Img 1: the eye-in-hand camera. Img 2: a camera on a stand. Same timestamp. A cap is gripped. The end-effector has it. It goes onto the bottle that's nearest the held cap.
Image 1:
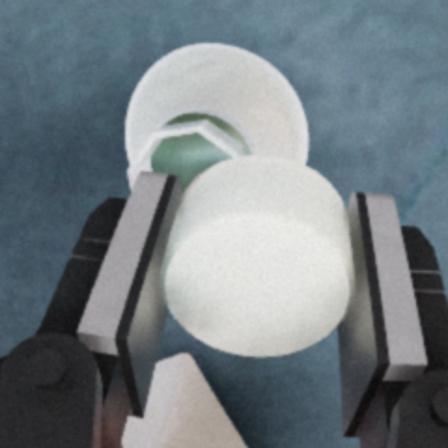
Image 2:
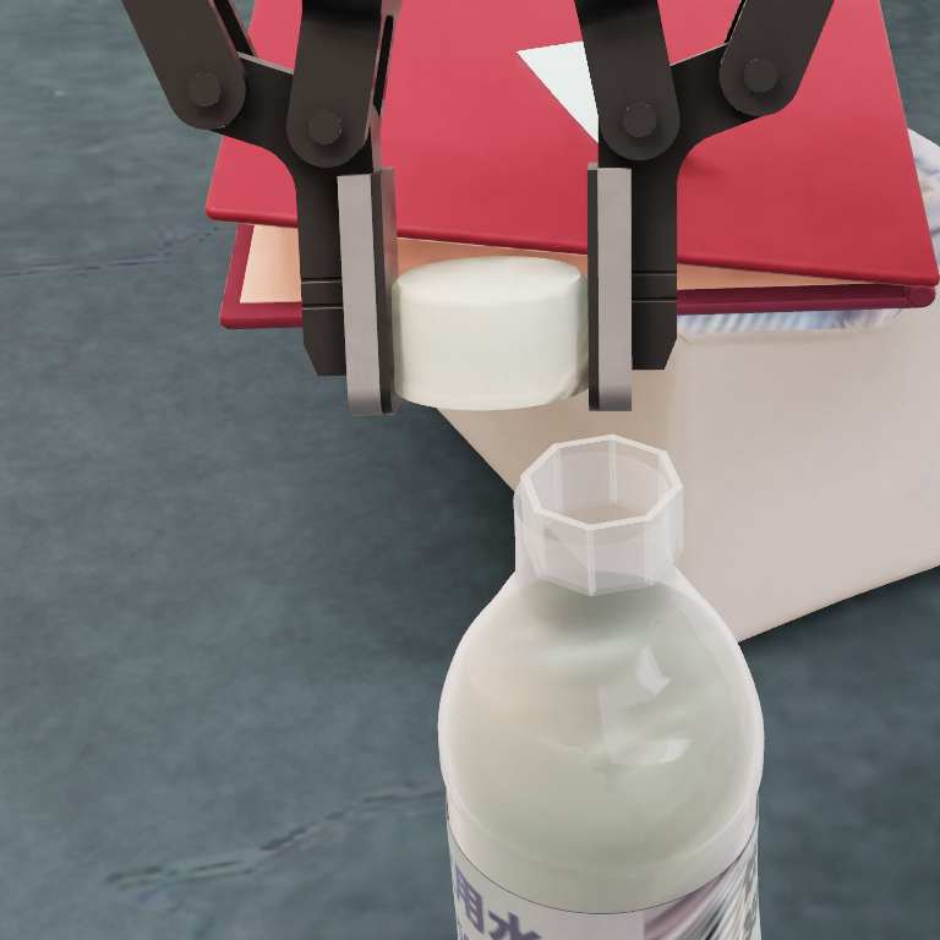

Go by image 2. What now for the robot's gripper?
Tilt the cap's tail end 18 deg toward the camera, pivoting on its leading end. Move the cap 16.4 mm right and 3.9 mm toward the camera. Then slide it straight on.

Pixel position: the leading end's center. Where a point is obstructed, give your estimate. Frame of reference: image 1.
(261, 232)

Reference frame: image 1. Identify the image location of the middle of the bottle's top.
(185, 185)

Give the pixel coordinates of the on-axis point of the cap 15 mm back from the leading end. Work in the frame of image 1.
(257, 287)

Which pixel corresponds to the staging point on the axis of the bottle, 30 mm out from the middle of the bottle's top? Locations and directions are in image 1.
(157, 226)

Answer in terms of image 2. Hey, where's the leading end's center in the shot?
(493, 381)

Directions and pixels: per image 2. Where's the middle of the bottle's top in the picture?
(601, 480)

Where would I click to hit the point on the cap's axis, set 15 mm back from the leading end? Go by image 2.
(489, 289)

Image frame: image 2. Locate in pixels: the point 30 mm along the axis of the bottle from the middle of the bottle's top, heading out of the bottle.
(596, 322)

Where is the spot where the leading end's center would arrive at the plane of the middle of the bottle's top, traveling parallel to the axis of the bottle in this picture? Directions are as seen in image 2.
(498, 471)

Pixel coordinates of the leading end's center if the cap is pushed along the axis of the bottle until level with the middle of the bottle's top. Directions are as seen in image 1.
(262, 207)

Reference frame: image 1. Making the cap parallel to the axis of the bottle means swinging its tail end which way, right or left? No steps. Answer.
right

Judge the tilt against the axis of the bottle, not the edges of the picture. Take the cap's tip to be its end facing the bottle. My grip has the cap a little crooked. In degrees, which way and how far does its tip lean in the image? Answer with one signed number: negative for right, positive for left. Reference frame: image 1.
-2°
